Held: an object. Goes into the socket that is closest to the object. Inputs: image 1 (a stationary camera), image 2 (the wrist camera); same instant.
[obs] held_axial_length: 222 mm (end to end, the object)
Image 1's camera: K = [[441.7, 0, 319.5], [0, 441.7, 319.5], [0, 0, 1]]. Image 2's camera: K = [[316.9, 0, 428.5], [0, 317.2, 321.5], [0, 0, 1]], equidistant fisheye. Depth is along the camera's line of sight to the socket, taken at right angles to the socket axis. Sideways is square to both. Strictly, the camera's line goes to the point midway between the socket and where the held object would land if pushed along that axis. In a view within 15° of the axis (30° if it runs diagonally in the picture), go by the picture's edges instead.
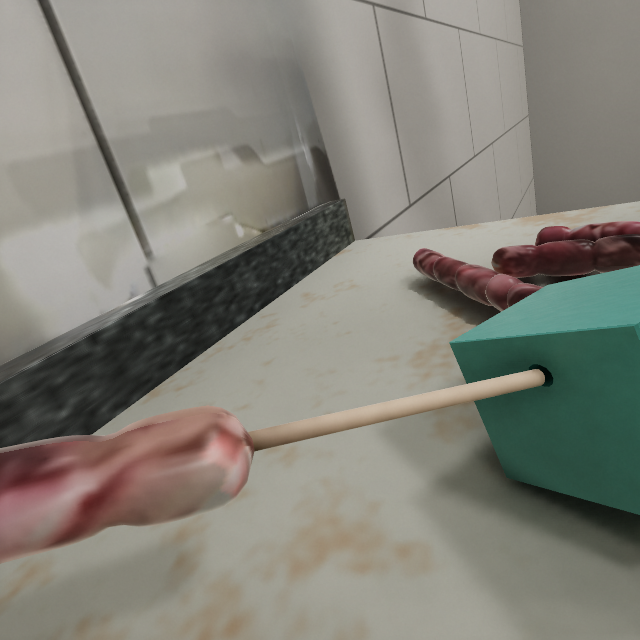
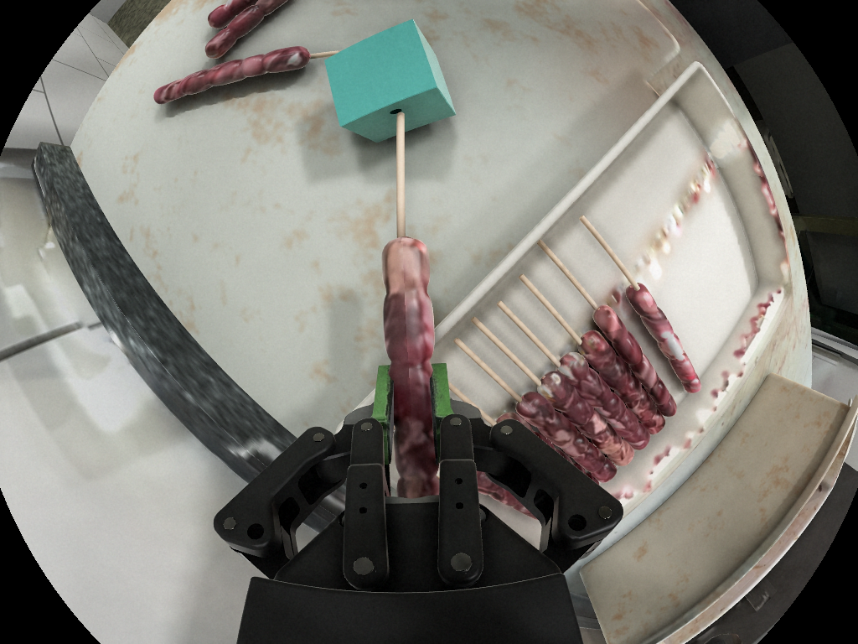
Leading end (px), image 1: (540, 376)
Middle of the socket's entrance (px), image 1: (540, 375)
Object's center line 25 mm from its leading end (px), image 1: (452, 397)
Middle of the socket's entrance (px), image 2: (395, 111)
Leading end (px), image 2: (400, 113)
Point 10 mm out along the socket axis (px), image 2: (400, 126)
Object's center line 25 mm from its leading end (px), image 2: (401, 151)
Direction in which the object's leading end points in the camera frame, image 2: [-0.05, -1.00, -0.04]
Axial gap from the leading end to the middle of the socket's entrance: 0.0029 m
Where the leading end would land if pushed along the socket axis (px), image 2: (399, 109)
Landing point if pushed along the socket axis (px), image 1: (547, 371)
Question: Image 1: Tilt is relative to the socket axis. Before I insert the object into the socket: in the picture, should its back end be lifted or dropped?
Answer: Dropped
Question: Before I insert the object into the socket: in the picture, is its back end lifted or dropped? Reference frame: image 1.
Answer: Lifted
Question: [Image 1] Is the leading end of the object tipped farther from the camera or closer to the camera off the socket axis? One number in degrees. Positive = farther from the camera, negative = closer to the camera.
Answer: 0
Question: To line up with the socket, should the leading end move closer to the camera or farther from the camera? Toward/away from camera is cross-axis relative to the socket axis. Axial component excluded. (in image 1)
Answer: Farther
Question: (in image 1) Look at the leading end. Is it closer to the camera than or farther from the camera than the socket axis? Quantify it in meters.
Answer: 0.0028 m closer
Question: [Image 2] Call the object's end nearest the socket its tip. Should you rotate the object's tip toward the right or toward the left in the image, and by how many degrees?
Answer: Toward the left, 12°
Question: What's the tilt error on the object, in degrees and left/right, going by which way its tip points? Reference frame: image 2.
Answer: 12° right
